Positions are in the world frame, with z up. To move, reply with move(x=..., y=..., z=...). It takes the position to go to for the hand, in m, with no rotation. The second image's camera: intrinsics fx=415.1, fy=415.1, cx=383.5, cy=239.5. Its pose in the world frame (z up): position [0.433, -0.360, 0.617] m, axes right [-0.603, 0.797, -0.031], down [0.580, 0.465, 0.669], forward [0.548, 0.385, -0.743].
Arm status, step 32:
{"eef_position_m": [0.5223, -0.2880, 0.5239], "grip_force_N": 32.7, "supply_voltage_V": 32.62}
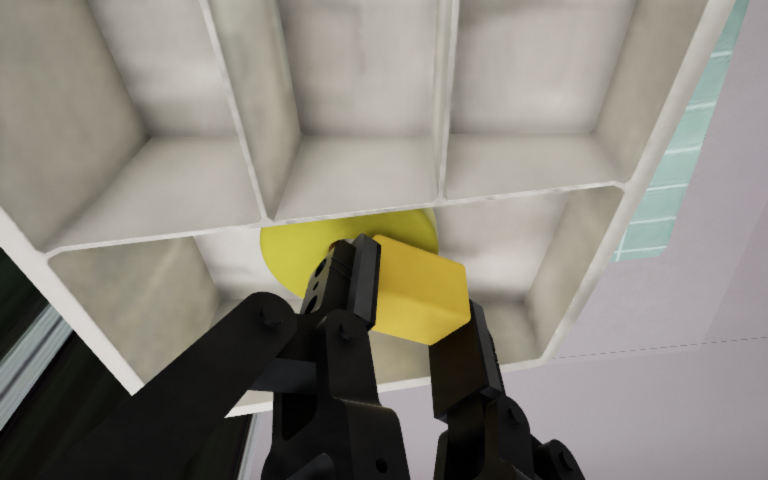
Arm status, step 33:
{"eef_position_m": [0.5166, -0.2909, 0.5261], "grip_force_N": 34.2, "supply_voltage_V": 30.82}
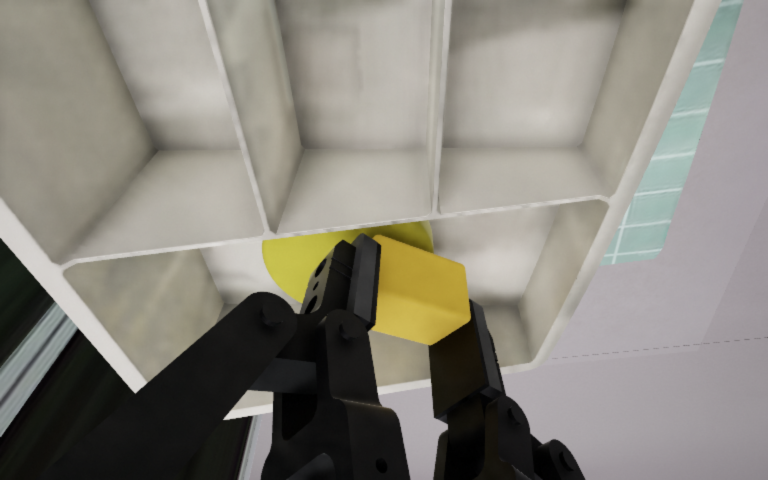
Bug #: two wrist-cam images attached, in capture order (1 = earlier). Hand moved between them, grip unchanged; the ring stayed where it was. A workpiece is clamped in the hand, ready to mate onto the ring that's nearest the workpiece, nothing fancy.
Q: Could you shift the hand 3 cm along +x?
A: move(x=0.5466, y=-0.2909, z=0.5261)

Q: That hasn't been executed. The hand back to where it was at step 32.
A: move(x=0.5223, y=-0.2880, z=0.5239)
